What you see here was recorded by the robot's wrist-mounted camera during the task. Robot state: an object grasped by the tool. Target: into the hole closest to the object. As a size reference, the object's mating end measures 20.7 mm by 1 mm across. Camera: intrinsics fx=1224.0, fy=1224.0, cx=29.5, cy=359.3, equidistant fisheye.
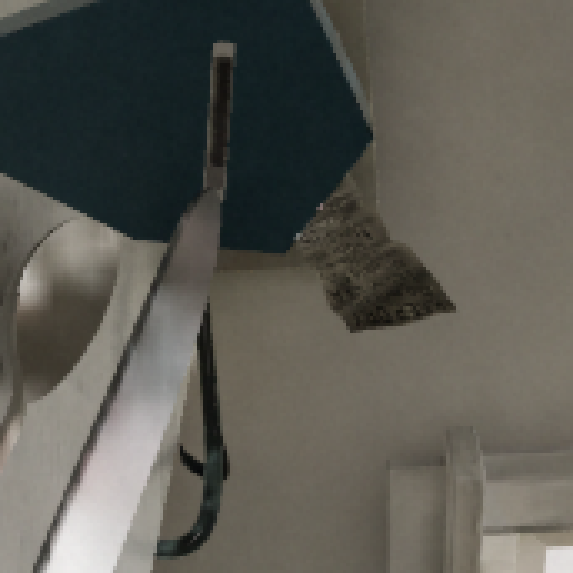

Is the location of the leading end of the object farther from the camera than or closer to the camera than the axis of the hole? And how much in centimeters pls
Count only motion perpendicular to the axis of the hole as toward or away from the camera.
farther, 0.26 cm

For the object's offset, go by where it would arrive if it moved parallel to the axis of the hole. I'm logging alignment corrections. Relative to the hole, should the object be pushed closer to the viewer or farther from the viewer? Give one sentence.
It should be pushed closer to the viewer.

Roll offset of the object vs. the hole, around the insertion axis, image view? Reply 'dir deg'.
ccw 3.4

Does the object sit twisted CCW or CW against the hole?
It sits twisted 3.4° CCW.

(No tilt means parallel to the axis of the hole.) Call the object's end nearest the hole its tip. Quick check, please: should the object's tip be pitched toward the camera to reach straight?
No

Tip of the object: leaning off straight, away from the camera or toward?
Toward

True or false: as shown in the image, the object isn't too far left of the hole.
True

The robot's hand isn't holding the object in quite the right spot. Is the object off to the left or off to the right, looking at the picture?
It's off to the right.

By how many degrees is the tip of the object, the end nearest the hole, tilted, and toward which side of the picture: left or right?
6.3° to the right

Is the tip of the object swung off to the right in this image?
Yes.
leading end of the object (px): (217, 205)
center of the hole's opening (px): (218, 123)
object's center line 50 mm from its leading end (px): (107, 495)
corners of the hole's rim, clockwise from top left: (214, 54), (232, 56), (222, 190), (205, 188)
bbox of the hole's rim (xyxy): [205, 54, 232, 190]
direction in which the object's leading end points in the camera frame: [0.34, -0.73, 0.59]
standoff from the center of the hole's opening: 2.96 cm
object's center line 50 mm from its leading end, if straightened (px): (184, 378)
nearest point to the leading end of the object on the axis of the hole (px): (205, 185)
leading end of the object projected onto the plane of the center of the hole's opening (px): (229, 141)
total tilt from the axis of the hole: 23.3°
